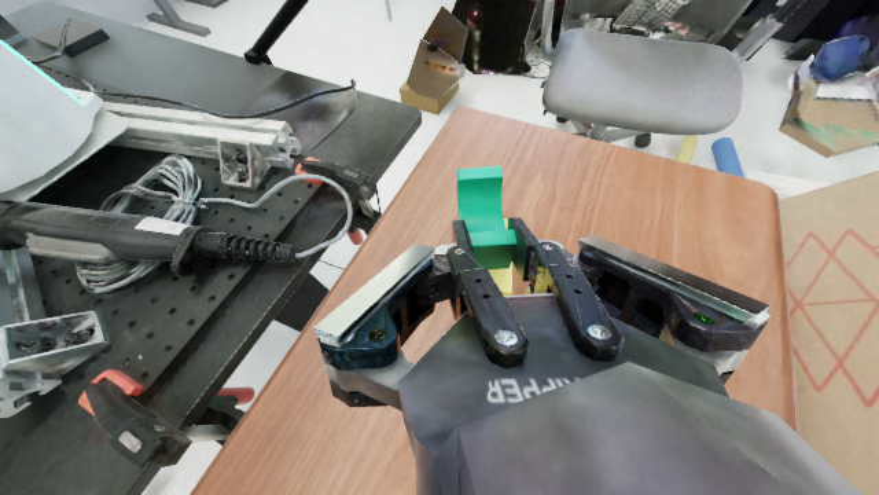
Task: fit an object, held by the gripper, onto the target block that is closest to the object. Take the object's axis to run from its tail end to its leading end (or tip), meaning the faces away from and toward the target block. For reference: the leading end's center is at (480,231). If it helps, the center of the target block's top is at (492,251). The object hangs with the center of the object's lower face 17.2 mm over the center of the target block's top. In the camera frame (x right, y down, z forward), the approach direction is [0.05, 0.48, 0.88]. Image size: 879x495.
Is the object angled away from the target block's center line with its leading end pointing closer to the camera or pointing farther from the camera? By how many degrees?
2.2° closer
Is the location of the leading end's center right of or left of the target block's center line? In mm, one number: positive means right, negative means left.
-10.7
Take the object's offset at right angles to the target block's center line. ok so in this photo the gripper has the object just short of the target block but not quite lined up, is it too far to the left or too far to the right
too far to the left
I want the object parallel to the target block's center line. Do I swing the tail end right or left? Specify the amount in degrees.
0.5° right
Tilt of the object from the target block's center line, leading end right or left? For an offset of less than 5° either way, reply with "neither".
neither
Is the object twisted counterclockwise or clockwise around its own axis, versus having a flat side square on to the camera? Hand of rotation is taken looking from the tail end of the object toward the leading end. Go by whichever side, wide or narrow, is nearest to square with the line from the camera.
Counterclockwise
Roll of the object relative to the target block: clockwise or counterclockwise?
Counterclockwise
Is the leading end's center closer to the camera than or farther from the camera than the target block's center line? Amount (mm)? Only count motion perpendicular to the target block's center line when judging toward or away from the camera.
4.4 mm farther
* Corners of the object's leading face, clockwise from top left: (456,198), (495,196), (509,269), (463,271)
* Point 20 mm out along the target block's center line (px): (496,237)
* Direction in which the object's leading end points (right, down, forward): [0.05, 0.52, 0.86]
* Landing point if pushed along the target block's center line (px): (478,243)
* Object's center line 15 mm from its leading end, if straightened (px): (482,218)
